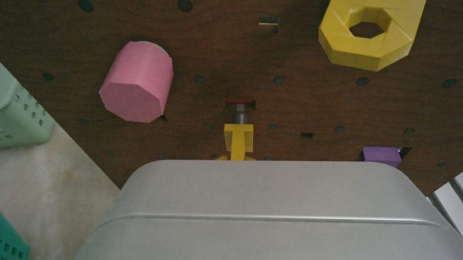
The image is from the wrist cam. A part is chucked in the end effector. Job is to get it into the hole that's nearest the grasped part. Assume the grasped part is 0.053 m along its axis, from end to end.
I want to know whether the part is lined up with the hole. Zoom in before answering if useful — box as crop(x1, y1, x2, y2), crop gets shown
crop(180, 80, 280, 180)
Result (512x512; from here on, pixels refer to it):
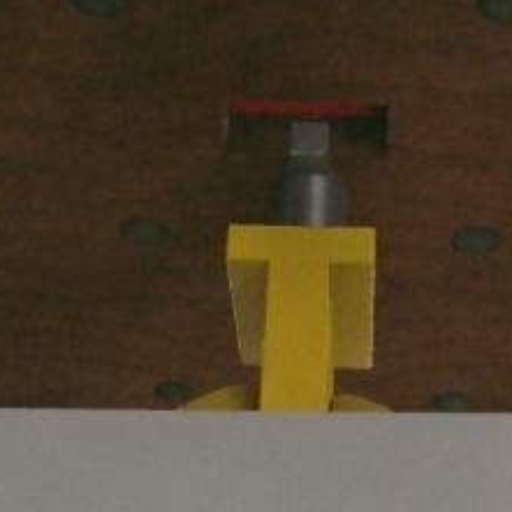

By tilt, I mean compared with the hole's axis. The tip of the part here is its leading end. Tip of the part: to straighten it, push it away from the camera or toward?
Away

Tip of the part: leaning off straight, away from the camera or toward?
Toward

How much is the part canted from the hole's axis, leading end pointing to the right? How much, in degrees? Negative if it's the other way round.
-1

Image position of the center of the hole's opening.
(305, 129)

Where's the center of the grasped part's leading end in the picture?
(310, 162)

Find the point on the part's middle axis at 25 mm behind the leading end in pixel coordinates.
(300, 374)

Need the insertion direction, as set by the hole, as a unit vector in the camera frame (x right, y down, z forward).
[0.06, -0.82, 0.56]

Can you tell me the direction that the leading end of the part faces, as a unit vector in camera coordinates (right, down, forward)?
[0.06, -0.87, 0.48]

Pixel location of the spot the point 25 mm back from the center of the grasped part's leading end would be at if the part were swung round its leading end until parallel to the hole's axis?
(298, 363)

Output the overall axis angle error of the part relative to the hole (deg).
5°
